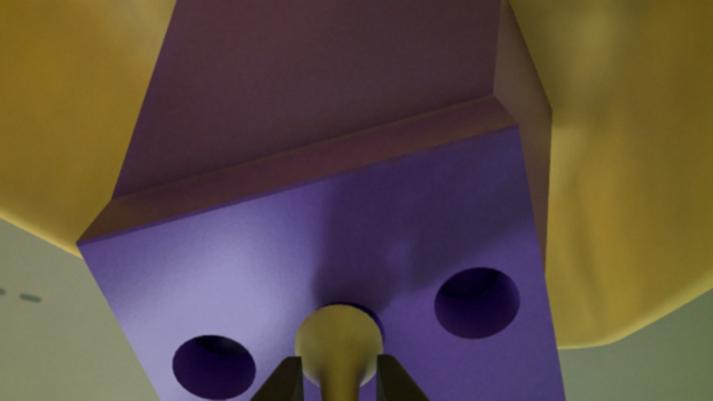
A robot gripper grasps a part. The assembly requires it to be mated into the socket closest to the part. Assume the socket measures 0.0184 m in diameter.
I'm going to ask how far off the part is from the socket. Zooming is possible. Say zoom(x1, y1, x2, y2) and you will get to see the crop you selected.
zoom(210, 151, 460, 401)
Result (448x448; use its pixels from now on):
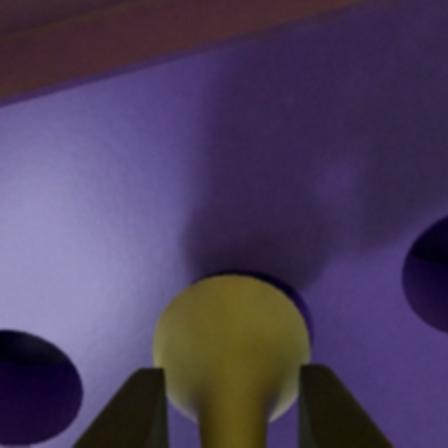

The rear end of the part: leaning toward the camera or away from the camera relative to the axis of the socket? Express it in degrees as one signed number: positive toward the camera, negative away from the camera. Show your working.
Leading end at [231, 340]
10 mm back along its center line: [231, 397]
If it were straight, that would be at [231, 400]
The difference has a component of 3.5 px toward the camera
At about 7.59 px/mm, that's 3.5 / 7.59 = 0.5 mm
Its rear end leans asin(0.5 / 10) = 3° that way, so its leading end points away from the camera
Answer: 3

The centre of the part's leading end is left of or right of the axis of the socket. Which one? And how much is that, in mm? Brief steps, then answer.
Leading end at [231, 340], socket at [238, 333]
Gap along the axis ≈ 8.6 mm
Pushed straight in, it lands at [231, 294]
Its miss has a component of 7.5 px left
Scale that way ≈ 8.26 px/mm
Offset = 7.5 / 8.26 = 0.9 mm
Answer: Left, 0.9 mm

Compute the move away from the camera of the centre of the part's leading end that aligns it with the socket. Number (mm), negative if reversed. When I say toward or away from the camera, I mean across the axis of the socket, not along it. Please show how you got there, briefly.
Leading end at [231, 340], socket at [238, 333]
Gap along the axis ≈ 8.6 mm
Pushed straight in, it lands at [231, 294]
Its miss has a component of 38.3 px toward the camera
Scale that way ≈ 6.81 px/mm
Offset = 38.3 / 6.81 = 5.6 mm
Answer: 5.6

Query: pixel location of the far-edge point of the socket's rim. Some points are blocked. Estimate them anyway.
[239, 393]

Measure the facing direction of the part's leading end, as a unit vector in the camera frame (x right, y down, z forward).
[-0.02, -0.38, 0.93]

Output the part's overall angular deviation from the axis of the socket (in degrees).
3°
